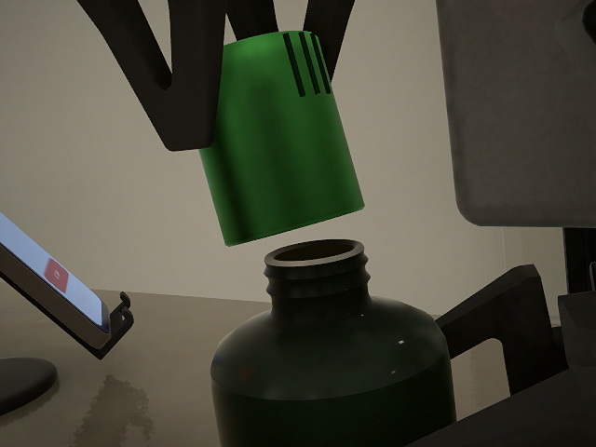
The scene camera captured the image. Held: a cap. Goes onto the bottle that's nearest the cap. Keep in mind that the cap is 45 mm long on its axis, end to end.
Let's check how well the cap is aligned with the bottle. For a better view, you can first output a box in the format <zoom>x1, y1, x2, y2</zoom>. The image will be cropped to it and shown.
<zoom>80, 0, 410, 330</zoom>
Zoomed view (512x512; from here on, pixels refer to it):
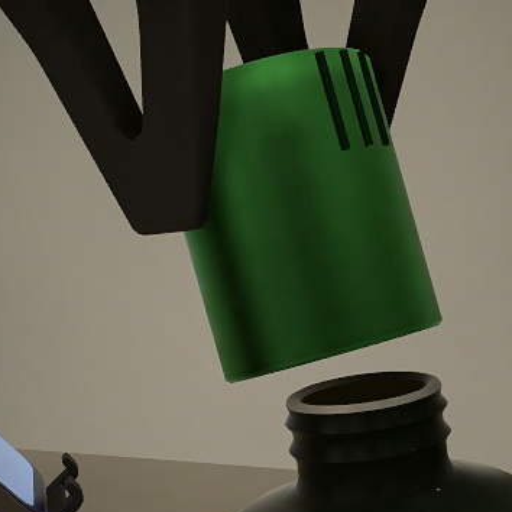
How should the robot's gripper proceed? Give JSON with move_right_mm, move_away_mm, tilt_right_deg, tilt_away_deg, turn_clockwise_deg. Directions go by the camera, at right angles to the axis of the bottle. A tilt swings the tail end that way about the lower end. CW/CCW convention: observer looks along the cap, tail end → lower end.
{"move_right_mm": 3.7, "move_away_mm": -4.2, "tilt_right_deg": 8, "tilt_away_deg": -8, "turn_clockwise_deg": 0}
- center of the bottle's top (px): (362, 387)
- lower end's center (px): (334, 353)
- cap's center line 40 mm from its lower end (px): (268, 116)
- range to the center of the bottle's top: 18.4 cm
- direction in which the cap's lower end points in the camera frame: [0.27, 0.96, 0.02]
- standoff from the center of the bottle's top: 5.4 mm
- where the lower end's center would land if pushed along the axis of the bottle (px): (339, 385)
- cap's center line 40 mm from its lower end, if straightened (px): (300, 105)
